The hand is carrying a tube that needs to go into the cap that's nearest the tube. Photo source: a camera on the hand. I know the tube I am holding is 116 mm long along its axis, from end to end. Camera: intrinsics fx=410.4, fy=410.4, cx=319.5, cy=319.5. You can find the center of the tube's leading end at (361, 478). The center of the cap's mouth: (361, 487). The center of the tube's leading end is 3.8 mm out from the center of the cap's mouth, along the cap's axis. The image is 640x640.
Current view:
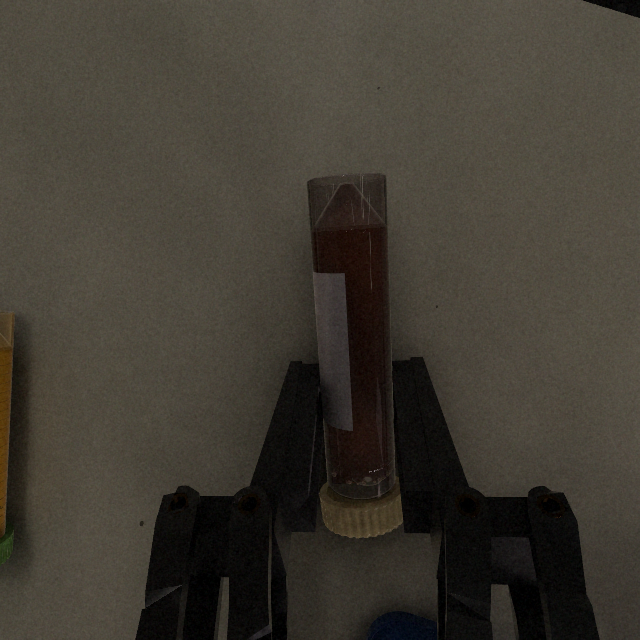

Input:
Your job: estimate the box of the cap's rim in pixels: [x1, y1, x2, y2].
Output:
[326, 473, 395, 504]

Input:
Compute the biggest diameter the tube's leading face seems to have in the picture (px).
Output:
68 px

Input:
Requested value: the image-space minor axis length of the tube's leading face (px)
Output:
42 px

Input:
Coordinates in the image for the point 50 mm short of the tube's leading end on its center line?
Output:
(355, 361)

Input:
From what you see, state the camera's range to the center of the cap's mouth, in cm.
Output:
18.1 cm

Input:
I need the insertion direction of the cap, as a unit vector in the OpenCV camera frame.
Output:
[0.13, 0.99, 0.02]

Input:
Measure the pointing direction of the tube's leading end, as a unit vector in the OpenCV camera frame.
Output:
[0.07, 0.97, 0.23]

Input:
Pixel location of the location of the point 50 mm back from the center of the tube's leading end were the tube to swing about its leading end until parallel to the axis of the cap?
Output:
(345, 356)

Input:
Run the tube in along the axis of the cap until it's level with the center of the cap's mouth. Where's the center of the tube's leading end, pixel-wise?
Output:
(362, 487)

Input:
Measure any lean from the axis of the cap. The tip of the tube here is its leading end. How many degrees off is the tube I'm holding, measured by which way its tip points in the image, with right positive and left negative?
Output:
-4.0°

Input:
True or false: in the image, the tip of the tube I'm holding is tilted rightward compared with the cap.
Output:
False

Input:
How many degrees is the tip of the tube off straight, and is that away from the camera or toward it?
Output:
12.0°, away from the camera

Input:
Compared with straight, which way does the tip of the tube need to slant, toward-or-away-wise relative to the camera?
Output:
Toward the camera
